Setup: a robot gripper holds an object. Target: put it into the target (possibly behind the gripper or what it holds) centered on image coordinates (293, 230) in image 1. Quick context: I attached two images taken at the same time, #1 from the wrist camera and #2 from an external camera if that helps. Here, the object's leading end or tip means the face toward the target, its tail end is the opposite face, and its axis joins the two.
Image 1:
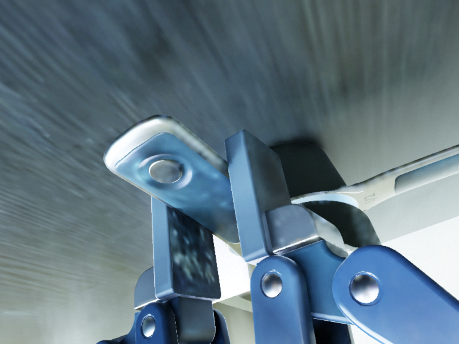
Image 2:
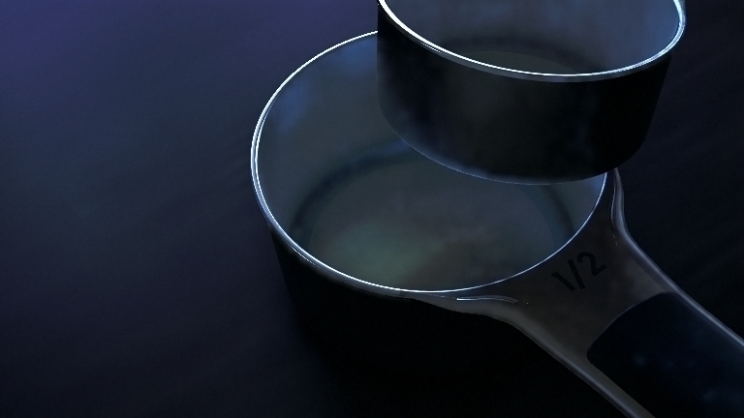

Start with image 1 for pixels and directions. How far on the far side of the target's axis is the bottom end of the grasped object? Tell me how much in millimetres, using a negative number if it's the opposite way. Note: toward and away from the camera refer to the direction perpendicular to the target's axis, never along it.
-14
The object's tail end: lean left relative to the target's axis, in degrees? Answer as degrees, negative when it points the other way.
8
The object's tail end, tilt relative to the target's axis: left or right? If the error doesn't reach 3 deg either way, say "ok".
Left
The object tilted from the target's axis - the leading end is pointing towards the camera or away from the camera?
Away
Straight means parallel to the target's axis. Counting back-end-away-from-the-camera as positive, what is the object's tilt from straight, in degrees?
-14 degrees
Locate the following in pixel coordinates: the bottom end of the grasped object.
(311, 234)
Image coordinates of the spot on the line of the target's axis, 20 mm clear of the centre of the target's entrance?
(306, 266)
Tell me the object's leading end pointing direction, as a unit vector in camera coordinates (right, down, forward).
[-0.02, -0.72, 0.70]
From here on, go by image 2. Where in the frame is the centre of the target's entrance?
(430, 150)
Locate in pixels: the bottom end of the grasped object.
(511, 110)
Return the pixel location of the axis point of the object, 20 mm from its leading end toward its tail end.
(525, 21)
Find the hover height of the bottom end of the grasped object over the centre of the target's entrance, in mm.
10 mm
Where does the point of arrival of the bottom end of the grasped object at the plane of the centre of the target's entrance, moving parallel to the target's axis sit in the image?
(509, 144)
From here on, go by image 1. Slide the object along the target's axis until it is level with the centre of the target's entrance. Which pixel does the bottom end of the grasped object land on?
(303, 215)
